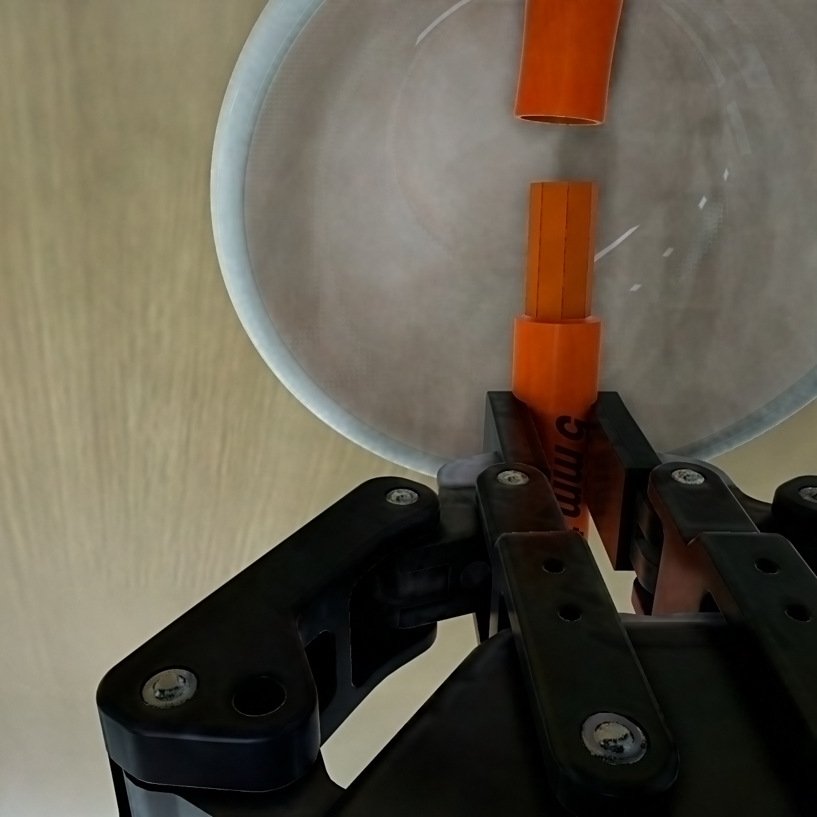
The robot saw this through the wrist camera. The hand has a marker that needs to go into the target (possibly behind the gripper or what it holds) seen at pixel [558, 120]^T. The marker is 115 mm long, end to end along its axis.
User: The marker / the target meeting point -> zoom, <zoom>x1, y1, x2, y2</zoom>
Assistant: <zoom>410, 80, 750, 420</zoom>
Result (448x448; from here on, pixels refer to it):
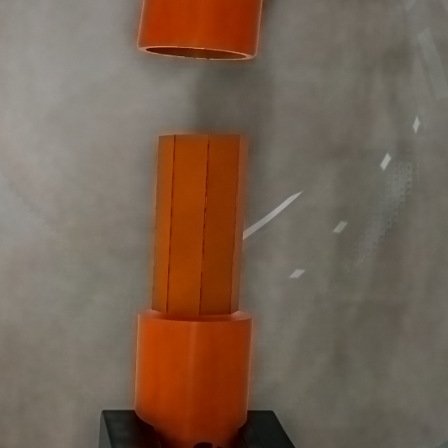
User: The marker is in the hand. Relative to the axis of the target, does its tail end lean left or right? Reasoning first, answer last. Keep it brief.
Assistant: Leading end at [203, 136]
30 mm back along its center line: [193, 332]
If it were straight, that would be at [177, 331]
The difference has a component of 16.3 px right
At about 6.37 px/mm, that's 16.3 / 6.37 = 2.6 mm
Its tail end leans asin(2.6 / 30) = 5° that way, so its leading end points left
Final answer: right
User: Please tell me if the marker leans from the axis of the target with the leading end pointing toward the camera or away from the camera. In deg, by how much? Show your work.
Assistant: Leading end at [203, 136]
30 mm back along its center line: [193, 332]
If it were straight, that would be at [177, 331]
The difference has a component of 0.7 px toward the camera
At about 1.03 px/mm, that's 0.7 / 1.03 = 0.7 mm
Its tail end leans asin(0.7 / 30) = 1° that way, so its leading end points away from the camera
Final answer: away, 1°
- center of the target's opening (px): [195, 53]
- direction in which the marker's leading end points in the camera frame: [0.00, -0.97, -0.24]
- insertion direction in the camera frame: [0.08, -0.96, -0.28]
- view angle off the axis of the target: 85°
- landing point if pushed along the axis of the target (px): [214, 54]
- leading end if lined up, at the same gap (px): [185, 134]
